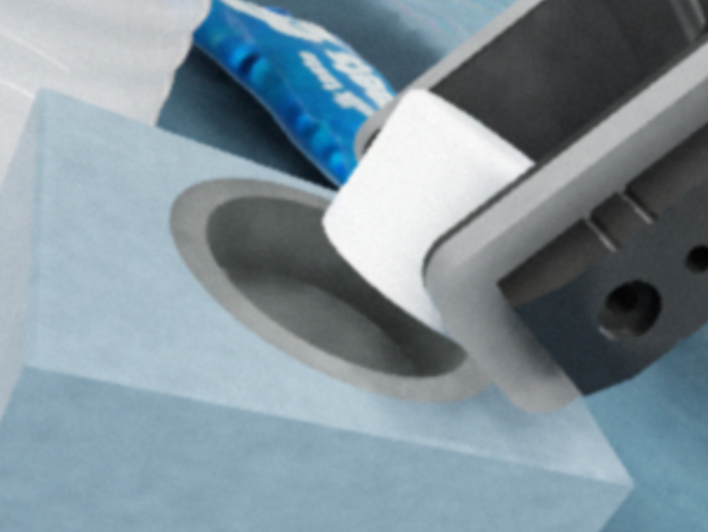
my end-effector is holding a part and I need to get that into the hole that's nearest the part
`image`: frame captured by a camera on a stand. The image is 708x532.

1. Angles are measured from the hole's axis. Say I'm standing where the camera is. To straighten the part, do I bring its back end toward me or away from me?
Toward
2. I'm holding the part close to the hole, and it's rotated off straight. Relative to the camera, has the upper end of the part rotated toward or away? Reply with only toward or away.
away
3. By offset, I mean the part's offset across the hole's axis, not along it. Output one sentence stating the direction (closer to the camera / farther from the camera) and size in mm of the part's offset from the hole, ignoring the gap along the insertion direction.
The part is 1.1 mm closer to the camera.
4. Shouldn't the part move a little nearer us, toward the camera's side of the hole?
No
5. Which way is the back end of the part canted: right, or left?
It's canted right.
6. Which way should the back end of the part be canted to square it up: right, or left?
It should be canted left.
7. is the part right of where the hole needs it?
yes
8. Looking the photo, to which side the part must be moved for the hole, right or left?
Left
